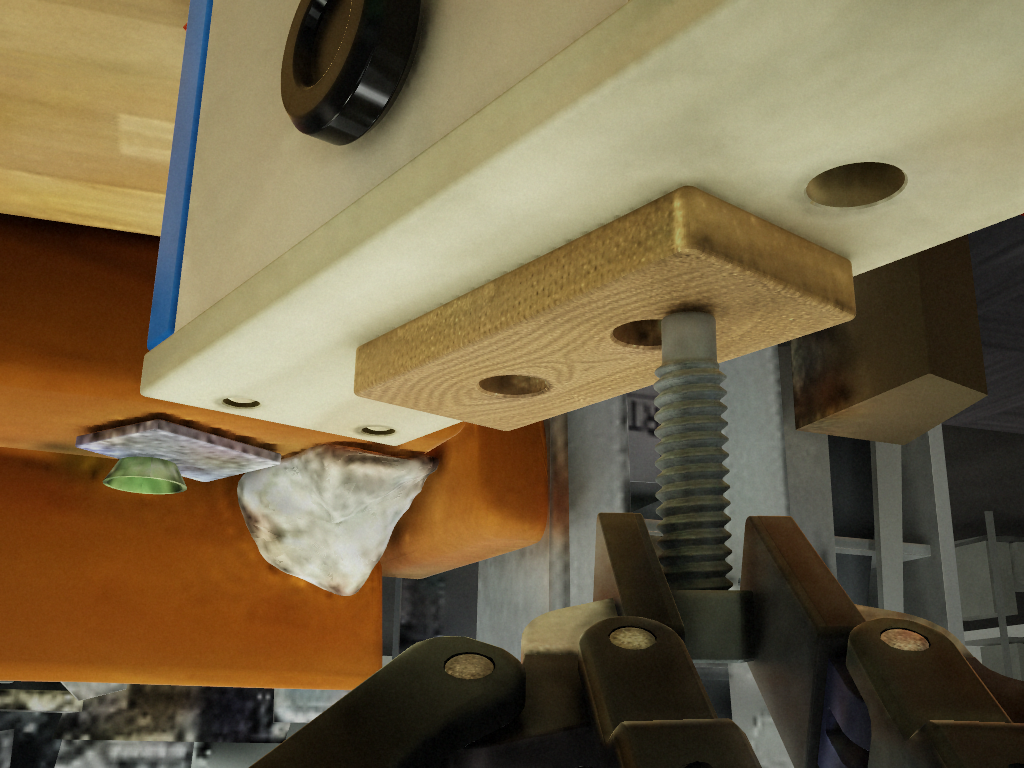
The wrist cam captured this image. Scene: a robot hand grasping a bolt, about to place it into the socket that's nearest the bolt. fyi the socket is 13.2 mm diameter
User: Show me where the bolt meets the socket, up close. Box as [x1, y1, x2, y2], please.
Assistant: [580, 220, 880, 520]
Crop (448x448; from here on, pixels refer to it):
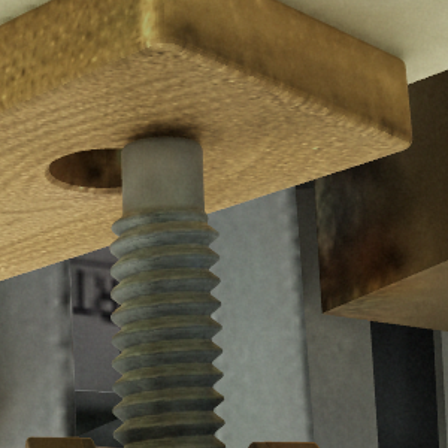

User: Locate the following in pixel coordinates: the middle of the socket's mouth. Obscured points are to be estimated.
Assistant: (108, 171)

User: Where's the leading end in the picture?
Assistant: (161, 145)

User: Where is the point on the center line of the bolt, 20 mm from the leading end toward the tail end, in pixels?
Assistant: (166, 333)

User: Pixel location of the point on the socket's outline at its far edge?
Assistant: (110, 192)

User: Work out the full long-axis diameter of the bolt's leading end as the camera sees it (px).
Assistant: 81

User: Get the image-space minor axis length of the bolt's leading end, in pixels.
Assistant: 20

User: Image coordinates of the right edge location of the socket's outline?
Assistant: (168, 169)

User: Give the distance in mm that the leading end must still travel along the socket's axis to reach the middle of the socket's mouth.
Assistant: 0.7 mm

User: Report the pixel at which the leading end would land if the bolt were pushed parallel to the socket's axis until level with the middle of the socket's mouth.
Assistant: (161, 138)

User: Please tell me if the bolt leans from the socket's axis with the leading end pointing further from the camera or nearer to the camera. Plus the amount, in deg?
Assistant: 7° nearer

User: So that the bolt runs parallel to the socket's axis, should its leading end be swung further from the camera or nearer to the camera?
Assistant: further

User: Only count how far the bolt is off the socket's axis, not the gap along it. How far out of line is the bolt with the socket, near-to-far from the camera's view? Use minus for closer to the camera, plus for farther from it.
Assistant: -9.1 mm

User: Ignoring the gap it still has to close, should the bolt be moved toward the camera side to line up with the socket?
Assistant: No
